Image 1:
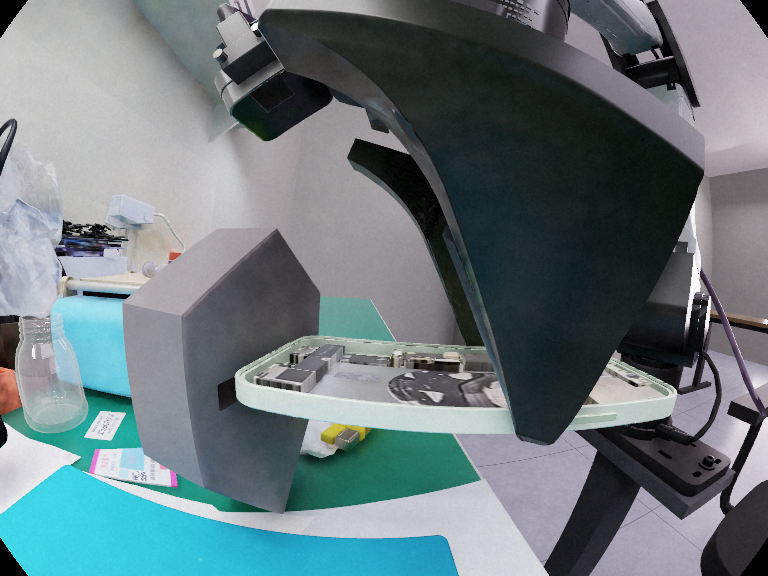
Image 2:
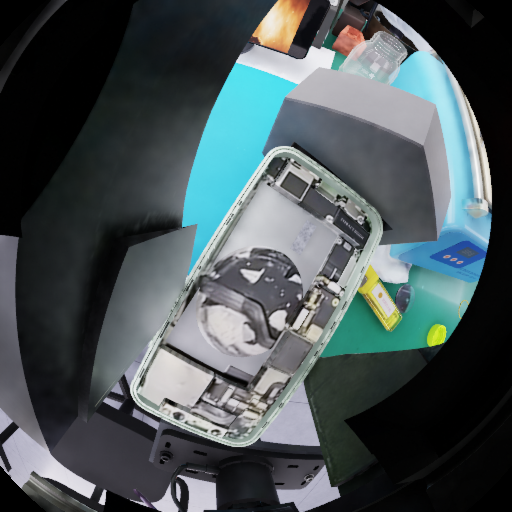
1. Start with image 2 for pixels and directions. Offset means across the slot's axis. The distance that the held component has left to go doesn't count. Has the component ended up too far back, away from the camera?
No
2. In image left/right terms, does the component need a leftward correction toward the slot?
No
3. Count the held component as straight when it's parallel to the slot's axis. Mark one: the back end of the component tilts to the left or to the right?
right
